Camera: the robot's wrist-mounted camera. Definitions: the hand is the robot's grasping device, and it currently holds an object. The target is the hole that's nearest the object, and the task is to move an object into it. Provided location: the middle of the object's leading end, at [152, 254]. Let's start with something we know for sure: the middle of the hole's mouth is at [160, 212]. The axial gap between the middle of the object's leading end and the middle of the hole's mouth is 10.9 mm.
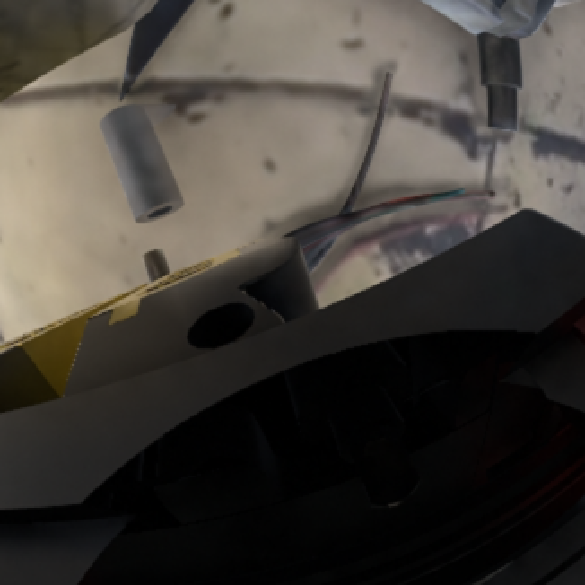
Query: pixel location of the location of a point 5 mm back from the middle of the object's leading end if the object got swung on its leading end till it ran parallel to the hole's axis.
[158, 270]
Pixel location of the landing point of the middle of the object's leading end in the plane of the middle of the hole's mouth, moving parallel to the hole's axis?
[139, 220]
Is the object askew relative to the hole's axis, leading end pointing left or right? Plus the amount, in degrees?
2 degrees right
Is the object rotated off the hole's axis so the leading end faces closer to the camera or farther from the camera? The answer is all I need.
farther
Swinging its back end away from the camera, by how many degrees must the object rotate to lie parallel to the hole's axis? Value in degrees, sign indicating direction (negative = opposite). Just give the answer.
9
